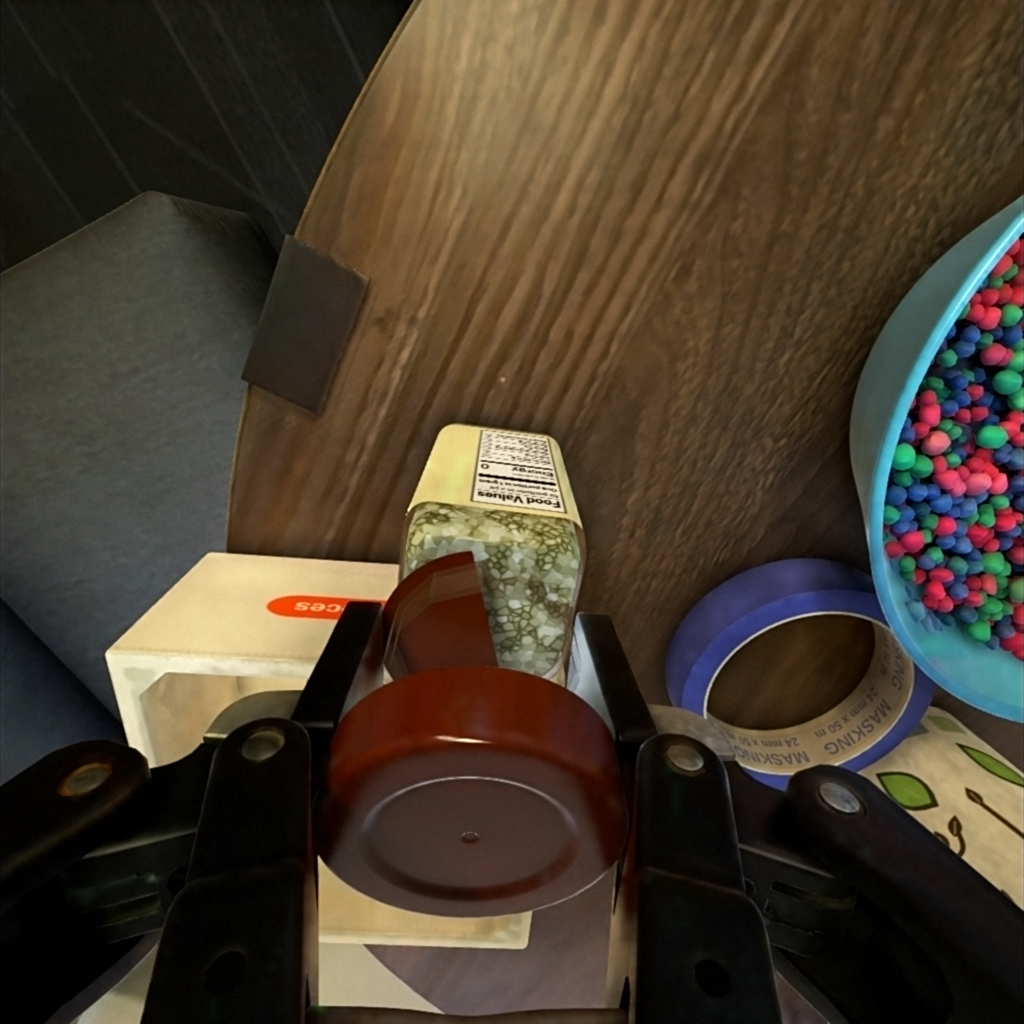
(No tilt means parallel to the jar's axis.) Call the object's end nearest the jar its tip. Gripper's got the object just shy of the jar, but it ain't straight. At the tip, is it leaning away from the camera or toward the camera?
Toward
